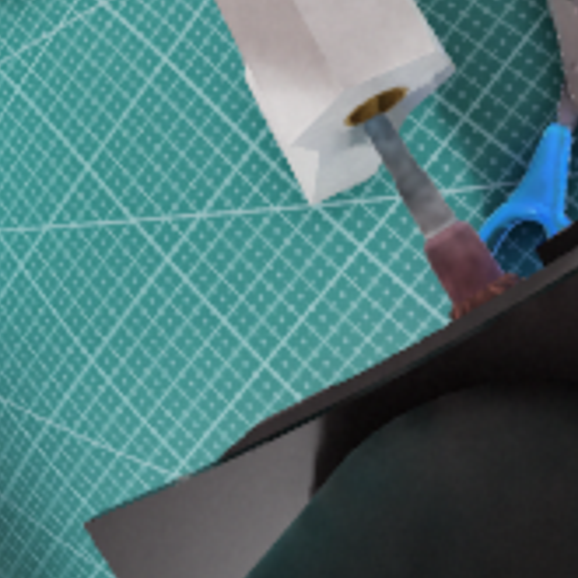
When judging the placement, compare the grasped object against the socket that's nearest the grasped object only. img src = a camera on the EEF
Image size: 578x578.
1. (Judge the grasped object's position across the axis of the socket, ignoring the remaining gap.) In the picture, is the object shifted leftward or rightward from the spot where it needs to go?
It's shifted leftward.
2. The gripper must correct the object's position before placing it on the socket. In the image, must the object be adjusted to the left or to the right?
To the right
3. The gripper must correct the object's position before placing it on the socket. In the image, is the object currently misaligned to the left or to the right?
To the left
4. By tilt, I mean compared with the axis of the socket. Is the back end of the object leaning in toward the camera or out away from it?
away
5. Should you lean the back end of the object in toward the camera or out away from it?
toward
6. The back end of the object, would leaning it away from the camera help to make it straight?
No
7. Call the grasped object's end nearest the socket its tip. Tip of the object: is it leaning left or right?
Left.
